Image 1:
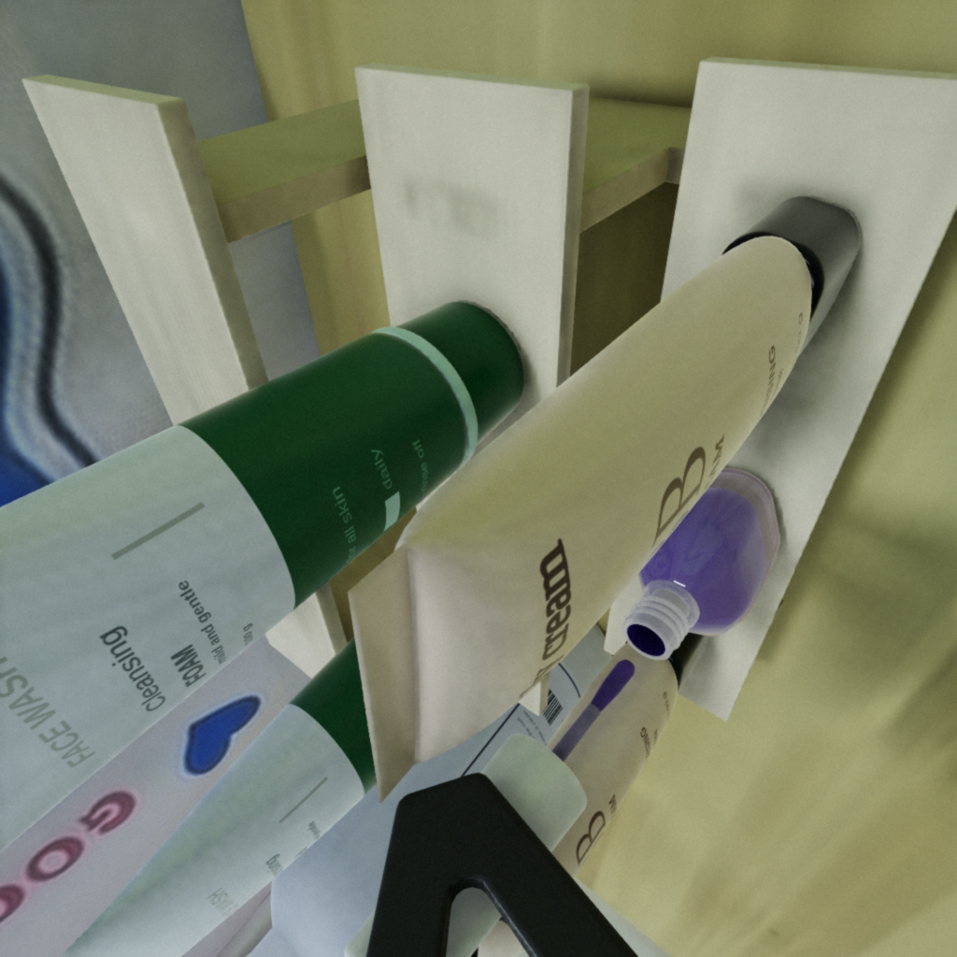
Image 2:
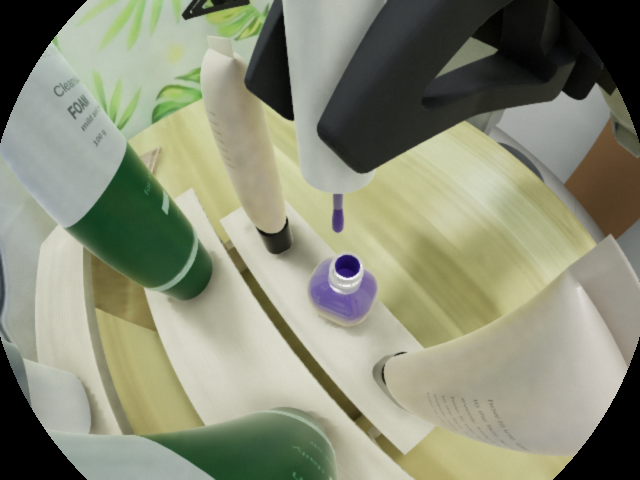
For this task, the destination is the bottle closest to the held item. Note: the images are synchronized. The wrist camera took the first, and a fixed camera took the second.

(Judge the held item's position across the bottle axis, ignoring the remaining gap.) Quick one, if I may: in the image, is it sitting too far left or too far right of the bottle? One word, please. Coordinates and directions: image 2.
left
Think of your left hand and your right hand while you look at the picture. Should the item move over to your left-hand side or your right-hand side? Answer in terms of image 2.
It should move over to the right-hand side.
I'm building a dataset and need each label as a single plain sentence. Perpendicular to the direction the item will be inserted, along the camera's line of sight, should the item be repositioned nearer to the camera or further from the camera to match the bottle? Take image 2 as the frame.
It should be repositioned nearer to the camera.
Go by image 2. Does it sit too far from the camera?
Yes.
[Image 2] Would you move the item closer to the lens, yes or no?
Yes
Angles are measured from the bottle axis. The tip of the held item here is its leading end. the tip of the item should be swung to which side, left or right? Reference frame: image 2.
left
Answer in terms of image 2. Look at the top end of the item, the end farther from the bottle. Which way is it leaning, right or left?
Left
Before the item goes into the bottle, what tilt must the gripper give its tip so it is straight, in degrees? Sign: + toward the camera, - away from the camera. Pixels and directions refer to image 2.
+2°
